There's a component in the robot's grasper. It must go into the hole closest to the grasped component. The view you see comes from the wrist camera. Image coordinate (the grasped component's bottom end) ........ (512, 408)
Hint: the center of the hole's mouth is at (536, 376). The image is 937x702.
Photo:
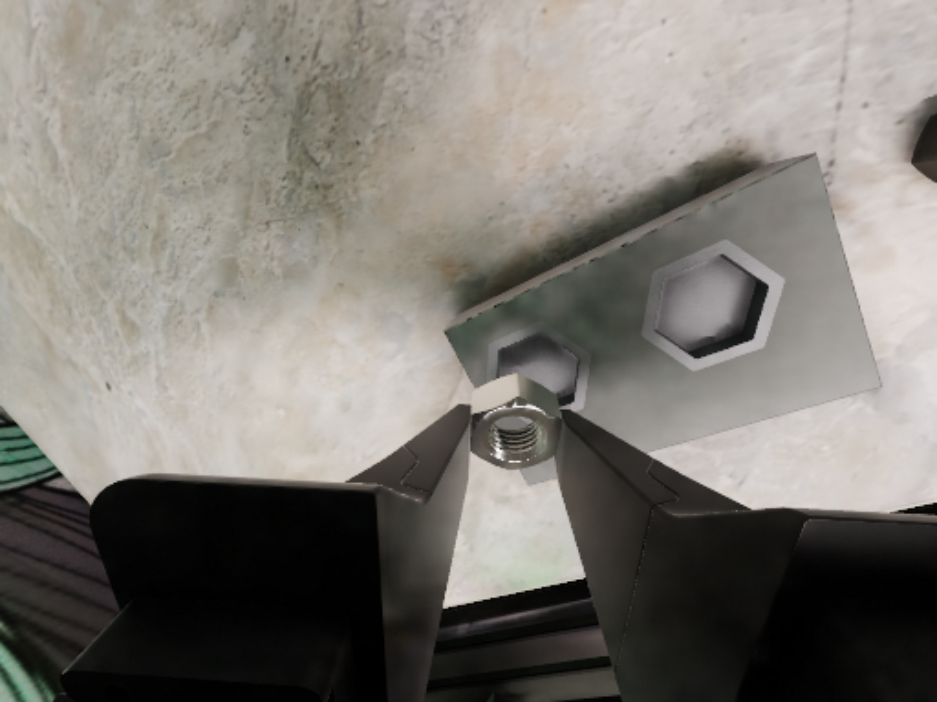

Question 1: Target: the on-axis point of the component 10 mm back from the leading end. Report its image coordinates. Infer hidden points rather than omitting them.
(514, 432)
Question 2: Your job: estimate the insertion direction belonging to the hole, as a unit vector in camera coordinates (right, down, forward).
[0.22, -0.34, 0.92]
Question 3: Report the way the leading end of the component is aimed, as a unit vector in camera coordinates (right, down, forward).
[0.05, -0.52, 0.85]
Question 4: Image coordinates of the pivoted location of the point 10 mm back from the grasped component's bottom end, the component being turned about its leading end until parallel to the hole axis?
(508, 426)
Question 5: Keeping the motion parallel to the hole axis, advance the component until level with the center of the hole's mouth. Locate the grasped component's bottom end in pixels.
(519, 376)
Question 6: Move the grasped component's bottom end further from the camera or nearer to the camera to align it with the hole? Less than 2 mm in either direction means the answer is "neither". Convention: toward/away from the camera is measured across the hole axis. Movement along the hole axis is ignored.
neither
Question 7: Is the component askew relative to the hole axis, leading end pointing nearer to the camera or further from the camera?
Nearer
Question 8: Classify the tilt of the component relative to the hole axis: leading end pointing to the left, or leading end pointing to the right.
Left
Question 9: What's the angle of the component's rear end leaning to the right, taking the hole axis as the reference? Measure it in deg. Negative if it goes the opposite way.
11
